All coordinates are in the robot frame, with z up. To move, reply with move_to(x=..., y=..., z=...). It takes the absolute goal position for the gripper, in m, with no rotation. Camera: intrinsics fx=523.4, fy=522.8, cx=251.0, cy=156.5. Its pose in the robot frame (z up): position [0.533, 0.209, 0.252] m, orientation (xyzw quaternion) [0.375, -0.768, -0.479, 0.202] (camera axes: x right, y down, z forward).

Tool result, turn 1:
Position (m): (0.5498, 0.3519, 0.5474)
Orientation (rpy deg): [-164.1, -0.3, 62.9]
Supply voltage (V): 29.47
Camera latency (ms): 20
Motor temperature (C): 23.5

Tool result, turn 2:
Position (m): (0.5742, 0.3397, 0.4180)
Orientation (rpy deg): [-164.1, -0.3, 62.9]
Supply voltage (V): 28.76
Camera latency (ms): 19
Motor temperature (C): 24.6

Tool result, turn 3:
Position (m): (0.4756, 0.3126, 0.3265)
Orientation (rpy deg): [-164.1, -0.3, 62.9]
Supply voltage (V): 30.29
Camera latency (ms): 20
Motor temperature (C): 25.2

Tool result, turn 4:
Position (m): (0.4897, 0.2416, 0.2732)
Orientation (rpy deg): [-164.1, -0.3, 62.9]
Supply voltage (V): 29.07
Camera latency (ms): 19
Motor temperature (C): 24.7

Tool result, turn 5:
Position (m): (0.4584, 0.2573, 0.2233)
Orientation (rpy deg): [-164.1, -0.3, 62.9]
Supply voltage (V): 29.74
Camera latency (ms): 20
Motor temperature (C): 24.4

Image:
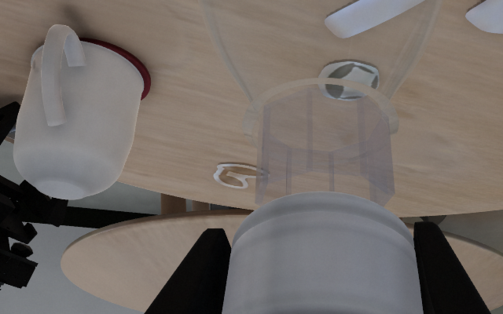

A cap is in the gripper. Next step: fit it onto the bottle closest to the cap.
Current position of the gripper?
(0.4584, 0.2573, 0.2233)
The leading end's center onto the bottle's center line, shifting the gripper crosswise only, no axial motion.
move_to(x=0.4568, y=0.2582, z=0.2233)
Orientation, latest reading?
[-164.1, -0.3, 62.9]
